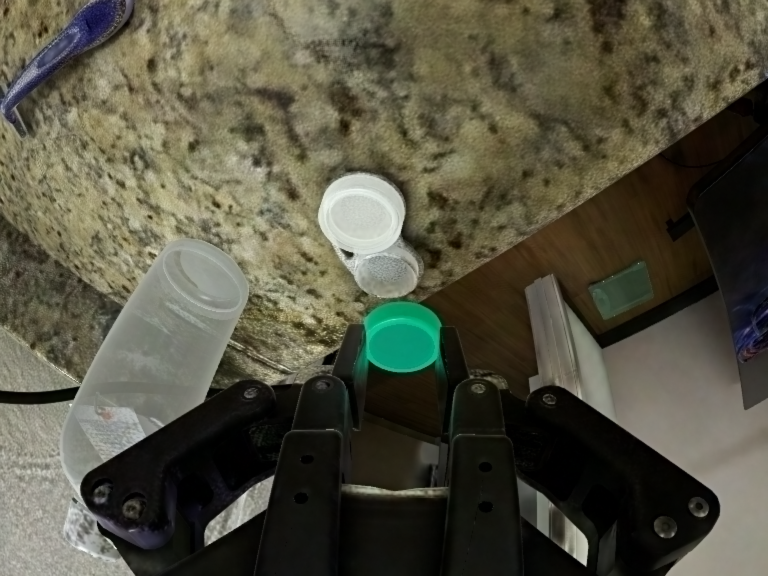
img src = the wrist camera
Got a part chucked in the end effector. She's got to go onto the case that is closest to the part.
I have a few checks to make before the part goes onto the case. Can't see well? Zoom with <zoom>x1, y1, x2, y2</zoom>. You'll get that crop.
<zoom>360, 210, 540, 390</zoom>
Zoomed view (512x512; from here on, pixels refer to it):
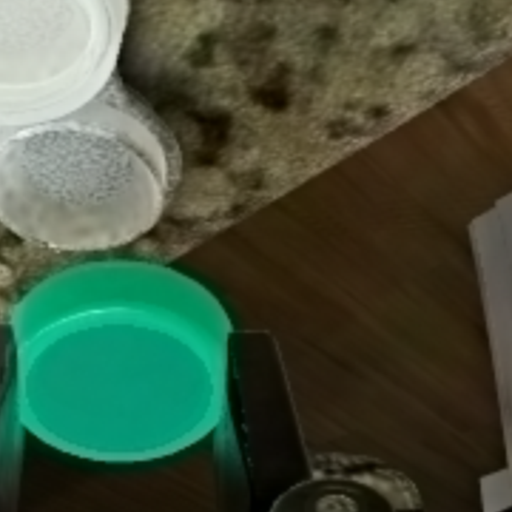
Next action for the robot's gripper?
Tilt the part's rear end 3° left and 12° away from the camera, pivoting on its leading end. Shift the part 0.95 cm left and 0.42 cm toward the camera. Then guide it straight on.
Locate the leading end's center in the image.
[119, 347]
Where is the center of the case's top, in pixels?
[72, 193]
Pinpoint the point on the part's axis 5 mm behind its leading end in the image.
[119, 373]
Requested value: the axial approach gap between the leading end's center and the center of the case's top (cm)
2.35
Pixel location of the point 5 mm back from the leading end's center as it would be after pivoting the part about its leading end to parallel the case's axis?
[116, 378]
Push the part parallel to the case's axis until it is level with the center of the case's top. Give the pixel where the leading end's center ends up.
[132, 219]
